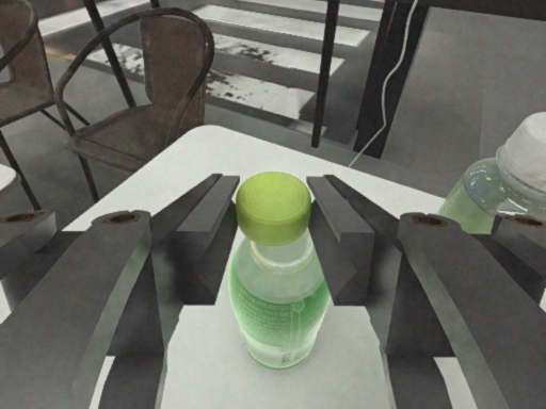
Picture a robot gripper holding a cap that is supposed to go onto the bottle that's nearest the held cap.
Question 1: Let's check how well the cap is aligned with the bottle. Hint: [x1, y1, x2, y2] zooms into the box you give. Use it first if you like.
[210, 130, 360, 280]
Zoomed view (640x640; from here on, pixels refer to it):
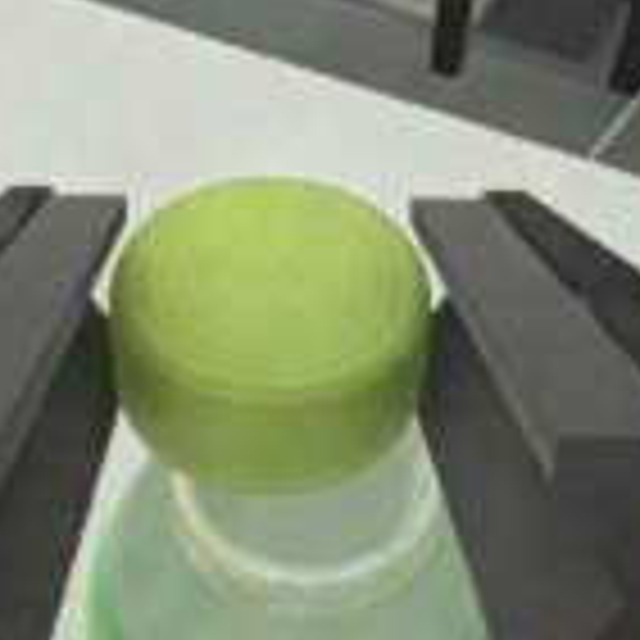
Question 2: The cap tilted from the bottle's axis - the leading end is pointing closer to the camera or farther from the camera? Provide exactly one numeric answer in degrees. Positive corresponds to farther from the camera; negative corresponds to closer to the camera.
-2
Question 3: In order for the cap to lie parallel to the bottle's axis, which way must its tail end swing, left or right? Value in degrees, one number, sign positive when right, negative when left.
0
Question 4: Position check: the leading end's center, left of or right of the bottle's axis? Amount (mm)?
left, 4 mm
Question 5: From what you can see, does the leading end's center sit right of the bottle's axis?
no
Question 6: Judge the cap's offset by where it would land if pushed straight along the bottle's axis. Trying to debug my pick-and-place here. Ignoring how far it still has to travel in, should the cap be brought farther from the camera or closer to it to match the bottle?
Farther
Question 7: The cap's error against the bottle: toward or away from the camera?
Toward
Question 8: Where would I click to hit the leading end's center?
(269, 367)
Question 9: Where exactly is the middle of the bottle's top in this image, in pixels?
(308, 404)
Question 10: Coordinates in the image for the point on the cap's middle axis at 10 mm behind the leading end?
(269, 298)
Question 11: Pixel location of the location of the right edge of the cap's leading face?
(423, 371)
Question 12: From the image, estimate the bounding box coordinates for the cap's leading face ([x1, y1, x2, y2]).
[115, 260, 423, 496]
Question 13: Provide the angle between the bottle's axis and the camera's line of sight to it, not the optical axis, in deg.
37°
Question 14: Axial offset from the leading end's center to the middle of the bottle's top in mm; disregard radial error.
9 mm
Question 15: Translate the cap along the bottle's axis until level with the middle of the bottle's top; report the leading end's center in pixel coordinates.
(269, 420)
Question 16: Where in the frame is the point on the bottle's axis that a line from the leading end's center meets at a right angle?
(310, 352)
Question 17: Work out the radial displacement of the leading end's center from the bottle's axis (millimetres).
5 mm
